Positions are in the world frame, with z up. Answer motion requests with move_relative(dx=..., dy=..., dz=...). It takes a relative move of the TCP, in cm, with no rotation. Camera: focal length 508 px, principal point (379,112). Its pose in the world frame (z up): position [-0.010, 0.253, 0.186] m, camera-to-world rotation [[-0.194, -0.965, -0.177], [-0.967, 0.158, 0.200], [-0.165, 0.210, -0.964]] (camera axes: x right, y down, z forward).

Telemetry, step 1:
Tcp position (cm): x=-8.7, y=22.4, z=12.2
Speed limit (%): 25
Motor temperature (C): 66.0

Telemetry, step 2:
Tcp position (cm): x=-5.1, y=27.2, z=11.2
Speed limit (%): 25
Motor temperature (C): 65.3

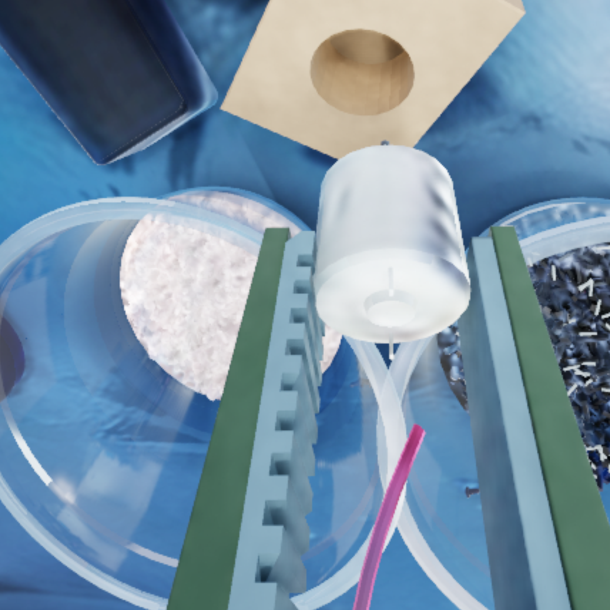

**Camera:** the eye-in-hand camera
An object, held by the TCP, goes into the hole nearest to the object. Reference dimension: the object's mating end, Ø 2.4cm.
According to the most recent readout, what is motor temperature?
65.3 C

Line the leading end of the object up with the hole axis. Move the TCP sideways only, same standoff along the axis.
move_relative(dx=0.1, dy=0.7, dz=0.1)

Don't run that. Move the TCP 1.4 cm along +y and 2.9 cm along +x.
move_relative(dx=2.9, dy=1.4, dz=0.0)

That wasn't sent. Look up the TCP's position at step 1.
x=-8.7, y=22.4, z=12.2

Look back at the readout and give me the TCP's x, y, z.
x=-5.1, y=27.2, z=11.2
